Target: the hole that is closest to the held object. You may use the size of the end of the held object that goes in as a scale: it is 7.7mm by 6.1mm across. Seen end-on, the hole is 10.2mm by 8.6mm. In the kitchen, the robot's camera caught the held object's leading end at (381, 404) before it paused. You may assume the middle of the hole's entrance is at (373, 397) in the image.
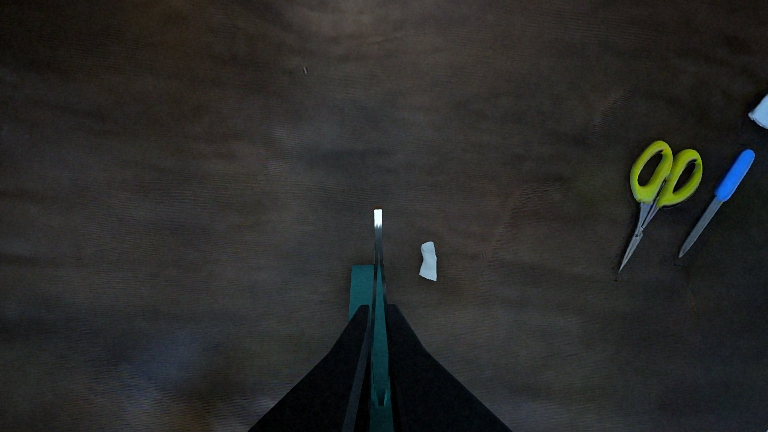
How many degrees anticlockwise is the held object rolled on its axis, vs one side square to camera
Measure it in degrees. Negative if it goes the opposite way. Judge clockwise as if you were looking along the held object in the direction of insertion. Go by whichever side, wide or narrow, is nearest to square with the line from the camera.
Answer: 1
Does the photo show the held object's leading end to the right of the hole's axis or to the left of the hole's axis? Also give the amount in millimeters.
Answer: right, 3.1 mm
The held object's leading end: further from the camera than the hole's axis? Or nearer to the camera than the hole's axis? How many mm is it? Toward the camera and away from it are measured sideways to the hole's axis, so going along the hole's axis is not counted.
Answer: nearer, 10.5 mm
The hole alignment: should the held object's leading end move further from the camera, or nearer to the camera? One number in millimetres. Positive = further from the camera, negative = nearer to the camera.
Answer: 10.5
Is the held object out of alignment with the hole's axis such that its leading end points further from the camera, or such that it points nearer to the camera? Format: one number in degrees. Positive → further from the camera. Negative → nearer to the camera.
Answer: 7
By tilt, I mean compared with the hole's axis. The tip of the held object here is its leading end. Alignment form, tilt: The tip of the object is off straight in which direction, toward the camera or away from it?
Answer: The tip is off straight by 7° away from the camera.
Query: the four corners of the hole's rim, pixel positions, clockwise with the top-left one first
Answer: (361, 389), (384, 388), (386, 405), (361, 407)
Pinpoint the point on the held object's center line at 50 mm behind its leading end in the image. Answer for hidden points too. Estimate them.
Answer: (379, 300)
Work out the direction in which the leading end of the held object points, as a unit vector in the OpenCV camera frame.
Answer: [0.01, 0.91, 0.42]
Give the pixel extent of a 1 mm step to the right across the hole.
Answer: 2.4
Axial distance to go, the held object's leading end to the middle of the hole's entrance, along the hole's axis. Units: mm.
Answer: 7.5 mm
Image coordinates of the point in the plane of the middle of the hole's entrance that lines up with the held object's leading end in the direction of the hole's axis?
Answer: (381, 419)
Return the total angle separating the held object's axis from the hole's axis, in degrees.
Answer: 7°
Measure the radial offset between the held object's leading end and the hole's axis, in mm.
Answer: 10.9 mm
